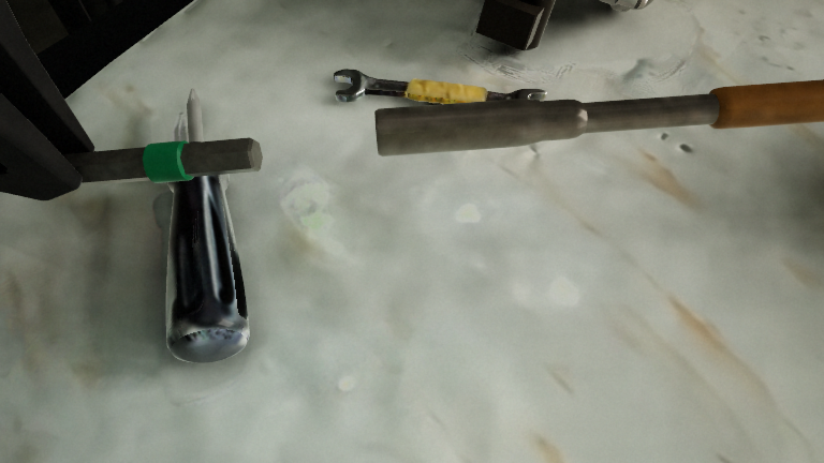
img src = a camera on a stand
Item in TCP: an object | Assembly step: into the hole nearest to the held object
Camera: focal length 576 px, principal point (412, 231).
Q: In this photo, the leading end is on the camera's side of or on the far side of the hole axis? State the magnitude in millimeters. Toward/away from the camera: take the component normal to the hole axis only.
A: Can't tell exactly from this view: probably between 25.0 mm to the camera's side and 4.0 mm to the far side. I'd look again from closer, or from another side.
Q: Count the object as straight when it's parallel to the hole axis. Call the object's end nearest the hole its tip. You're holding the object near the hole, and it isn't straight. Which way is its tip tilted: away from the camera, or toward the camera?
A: toward
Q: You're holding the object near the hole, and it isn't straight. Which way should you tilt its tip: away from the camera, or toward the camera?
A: away
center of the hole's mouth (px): (376, 133)
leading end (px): (257, 154)
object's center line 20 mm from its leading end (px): (183, 160)
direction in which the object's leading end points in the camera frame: [0.99, -0.07, -0.10]
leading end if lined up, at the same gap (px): (257, 142)
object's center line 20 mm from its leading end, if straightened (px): (179, 160)
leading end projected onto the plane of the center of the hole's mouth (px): (377, 145)
